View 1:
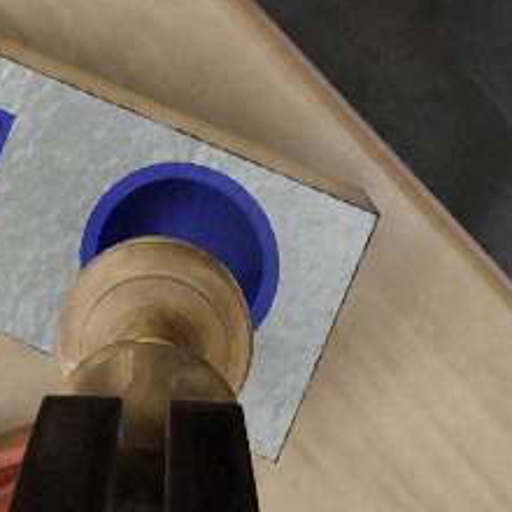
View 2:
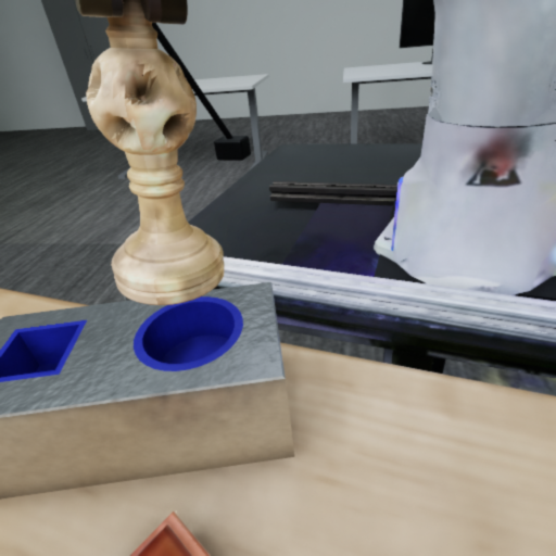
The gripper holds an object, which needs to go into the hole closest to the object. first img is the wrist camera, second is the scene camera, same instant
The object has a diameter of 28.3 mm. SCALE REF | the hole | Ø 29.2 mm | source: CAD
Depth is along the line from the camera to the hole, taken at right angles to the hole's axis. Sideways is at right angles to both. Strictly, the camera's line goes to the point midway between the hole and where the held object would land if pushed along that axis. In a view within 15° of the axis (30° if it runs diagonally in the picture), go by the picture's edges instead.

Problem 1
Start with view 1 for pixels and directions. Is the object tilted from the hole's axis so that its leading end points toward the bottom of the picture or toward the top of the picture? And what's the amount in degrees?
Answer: 2° up
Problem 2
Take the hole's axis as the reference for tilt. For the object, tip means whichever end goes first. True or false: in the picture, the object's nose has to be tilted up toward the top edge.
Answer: False
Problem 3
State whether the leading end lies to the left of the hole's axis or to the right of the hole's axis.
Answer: left
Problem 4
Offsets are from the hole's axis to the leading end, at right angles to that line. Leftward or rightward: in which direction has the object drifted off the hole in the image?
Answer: Leftward
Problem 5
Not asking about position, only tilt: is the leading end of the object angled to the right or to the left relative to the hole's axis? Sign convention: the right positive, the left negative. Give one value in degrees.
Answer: -7
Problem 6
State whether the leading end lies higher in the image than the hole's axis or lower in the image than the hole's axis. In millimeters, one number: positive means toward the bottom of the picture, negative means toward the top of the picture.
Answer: 5
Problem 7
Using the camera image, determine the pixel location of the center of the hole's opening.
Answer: [178, 262]
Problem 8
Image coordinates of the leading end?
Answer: [155, 328]
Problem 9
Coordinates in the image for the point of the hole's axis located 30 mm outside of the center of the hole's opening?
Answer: [155, 301]
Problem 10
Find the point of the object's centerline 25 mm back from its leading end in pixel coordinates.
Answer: [151, 387]
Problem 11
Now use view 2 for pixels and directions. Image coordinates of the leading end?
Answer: [172, 275]
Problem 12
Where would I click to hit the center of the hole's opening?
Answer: [189, 329]
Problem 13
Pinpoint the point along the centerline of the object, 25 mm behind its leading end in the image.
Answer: [158, 186]
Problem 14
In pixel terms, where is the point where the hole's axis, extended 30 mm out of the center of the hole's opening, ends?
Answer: [164, 247]
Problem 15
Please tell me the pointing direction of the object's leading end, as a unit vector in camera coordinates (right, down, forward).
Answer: [-0.02, 0.84, 0.54]
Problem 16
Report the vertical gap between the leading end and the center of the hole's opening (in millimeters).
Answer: 24
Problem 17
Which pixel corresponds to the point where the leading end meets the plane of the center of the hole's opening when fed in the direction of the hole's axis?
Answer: [191, 340]
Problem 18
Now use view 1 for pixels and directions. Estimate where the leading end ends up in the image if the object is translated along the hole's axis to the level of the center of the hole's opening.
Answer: [173, 293]
